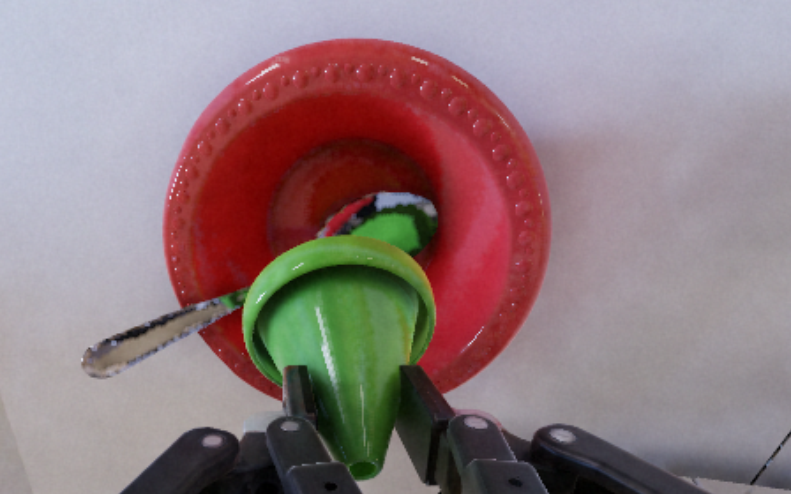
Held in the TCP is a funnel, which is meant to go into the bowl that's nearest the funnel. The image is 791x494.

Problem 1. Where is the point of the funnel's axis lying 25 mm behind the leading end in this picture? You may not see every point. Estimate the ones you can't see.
x=344, y=362
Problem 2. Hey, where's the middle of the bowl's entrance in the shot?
x=339, y=270
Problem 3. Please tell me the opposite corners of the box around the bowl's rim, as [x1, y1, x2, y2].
[178, 73, 525, 406]
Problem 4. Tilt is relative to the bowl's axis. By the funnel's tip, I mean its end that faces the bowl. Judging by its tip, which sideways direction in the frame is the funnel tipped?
Left
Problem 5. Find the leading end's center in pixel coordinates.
x=336, y=315
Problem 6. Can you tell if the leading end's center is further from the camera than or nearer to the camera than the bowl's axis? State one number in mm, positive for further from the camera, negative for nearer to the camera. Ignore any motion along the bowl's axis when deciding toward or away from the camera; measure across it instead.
10
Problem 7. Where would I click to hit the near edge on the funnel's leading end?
x=363, y=233
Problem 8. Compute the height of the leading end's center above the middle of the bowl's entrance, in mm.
18 mm
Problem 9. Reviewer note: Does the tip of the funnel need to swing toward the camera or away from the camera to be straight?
The tip needs to swing 10° away from the camera.
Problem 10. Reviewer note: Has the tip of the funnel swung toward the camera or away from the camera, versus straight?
The tip has swung 10° toward the camera.
